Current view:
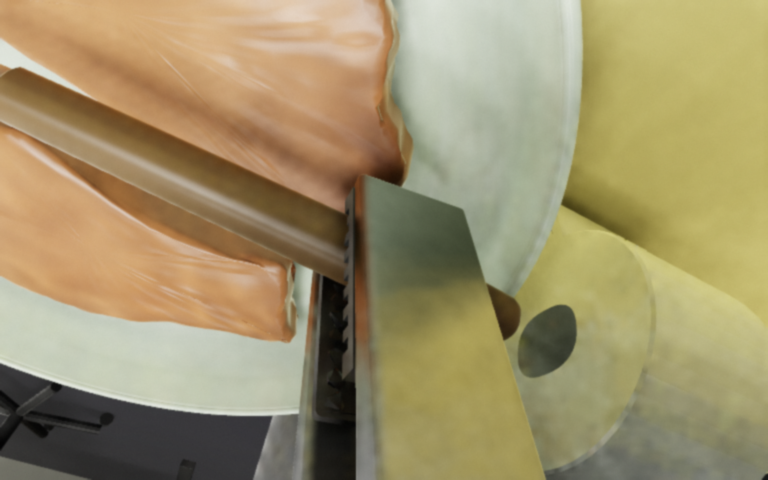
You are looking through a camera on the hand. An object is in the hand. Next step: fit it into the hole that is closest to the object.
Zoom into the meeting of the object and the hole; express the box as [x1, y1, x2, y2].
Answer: [300, 140, 620, 460]
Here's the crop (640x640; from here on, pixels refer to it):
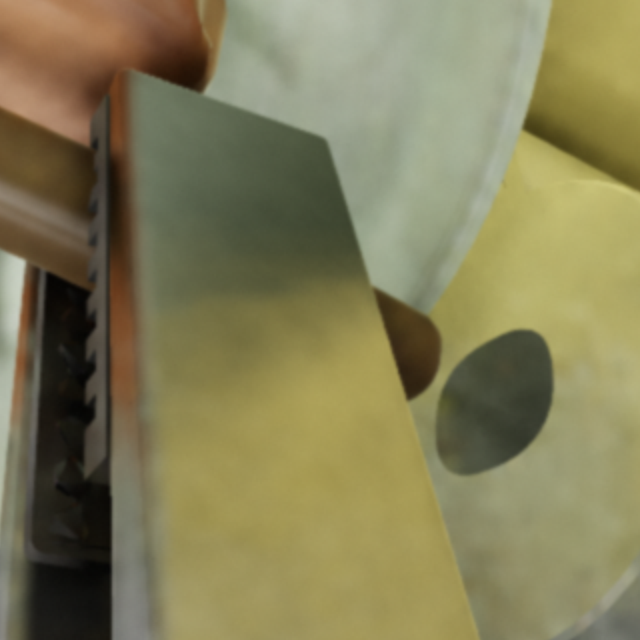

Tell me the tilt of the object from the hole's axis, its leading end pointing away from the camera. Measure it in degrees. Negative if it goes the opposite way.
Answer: -0.3

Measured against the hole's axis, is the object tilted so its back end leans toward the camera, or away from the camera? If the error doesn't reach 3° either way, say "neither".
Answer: neither

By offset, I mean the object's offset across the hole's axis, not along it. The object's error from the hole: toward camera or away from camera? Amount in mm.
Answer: Away from camera, 1.8 mm.

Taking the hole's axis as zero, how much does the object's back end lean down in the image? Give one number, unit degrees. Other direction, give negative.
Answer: -0.5
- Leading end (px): [417, 371]
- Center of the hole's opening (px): [490, 401]
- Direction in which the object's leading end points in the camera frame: [0.88, 0.41, 0.22]
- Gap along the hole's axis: 8.4 mm
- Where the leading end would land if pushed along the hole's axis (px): [480, 399]
